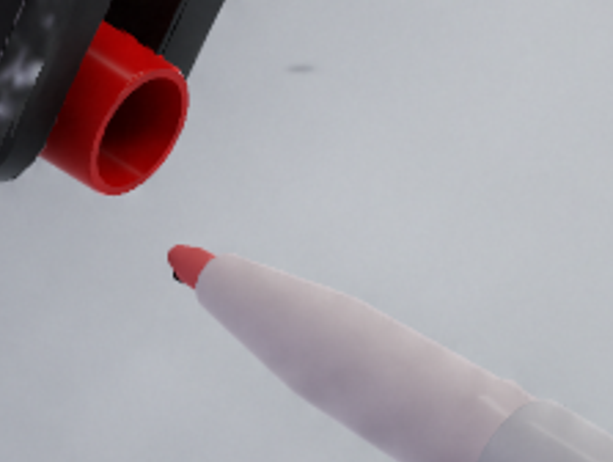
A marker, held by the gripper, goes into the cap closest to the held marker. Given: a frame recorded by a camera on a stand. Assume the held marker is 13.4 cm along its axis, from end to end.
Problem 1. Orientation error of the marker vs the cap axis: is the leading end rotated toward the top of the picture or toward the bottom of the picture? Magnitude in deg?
Down, 1 deg

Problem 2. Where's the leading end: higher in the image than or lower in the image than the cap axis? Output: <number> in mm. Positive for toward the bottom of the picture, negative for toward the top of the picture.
+6.0

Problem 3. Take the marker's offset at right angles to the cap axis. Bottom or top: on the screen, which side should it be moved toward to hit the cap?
top

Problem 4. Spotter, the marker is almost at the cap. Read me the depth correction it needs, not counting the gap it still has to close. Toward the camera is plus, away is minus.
+3.1 mm

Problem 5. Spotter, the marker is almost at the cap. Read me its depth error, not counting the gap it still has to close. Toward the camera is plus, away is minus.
-3.1 mm
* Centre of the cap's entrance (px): (139, 132)
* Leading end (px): (171, 252)
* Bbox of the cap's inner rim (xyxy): [96, 77, 182, 186]
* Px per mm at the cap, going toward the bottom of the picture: 14.0
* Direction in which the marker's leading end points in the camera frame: [-0.71, -0.44, 0.55]
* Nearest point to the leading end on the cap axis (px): (198, 169)
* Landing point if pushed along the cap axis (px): (113, 215)
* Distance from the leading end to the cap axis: 6.8 mm
